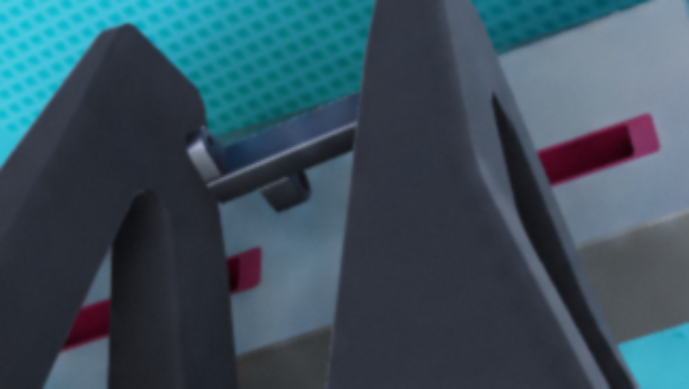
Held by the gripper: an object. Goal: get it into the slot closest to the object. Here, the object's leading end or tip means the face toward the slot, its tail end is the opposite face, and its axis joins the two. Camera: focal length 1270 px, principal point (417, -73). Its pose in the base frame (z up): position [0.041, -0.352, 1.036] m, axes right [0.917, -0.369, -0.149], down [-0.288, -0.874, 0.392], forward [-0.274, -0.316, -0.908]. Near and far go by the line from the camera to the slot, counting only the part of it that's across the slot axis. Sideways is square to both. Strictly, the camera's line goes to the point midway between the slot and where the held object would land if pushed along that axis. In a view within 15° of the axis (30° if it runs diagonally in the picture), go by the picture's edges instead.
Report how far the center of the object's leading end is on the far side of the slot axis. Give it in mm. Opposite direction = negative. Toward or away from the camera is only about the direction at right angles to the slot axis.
-8.7
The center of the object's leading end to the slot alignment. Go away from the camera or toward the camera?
Away
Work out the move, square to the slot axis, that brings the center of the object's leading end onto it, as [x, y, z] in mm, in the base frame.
[7.8, 4.0, -12.7]
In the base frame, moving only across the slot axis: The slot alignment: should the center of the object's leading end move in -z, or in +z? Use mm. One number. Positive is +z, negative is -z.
-12.7
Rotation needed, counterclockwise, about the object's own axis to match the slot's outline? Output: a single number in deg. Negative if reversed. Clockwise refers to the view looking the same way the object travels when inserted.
-3
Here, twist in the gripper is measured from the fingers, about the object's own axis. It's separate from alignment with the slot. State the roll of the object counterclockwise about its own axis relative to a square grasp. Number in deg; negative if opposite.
7
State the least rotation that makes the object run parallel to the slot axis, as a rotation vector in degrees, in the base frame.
[0, 0, -1]
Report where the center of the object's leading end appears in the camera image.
(368, 170)
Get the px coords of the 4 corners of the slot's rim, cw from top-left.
(406, 199), (626, 123), (635, 155), (408, 231)
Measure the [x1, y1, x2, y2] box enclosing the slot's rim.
[406, 123, 635, 231]
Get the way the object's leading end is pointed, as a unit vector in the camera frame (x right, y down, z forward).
[0.41, 0.71, 0.57]
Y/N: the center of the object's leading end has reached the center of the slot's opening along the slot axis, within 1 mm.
No
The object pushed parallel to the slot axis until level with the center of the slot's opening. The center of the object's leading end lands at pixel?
(453, 292)
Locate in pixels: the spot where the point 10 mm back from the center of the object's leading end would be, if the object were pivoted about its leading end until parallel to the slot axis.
(323, 105)
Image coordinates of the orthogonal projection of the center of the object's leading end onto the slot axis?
(443, 52)
